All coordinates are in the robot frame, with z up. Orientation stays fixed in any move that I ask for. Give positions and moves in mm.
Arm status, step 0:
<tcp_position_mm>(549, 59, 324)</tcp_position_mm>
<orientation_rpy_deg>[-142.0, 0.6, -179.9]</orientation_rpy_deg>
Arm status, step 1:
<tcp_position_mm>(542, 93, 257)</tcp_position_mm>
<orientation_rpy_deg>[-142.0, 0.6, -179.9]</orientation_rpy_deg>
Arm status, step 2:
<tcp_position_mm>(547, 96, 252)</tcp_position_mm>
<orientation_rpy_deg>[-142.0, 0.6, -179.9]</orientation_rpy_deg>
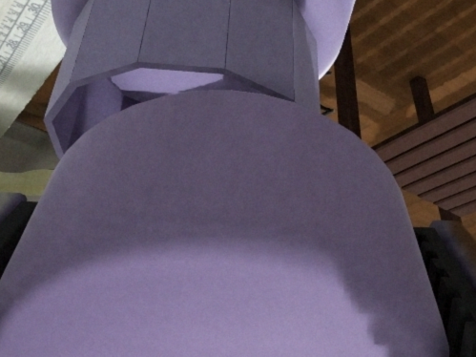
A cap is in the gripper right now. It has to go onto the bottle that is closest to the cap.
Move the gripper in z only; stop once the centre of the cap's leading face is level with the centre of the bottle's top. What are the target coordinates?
(547, 96, 235)

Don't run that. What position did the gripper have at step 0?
(549, 59, 324)

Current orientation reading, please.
[-142.0, 0.6, -179.9]
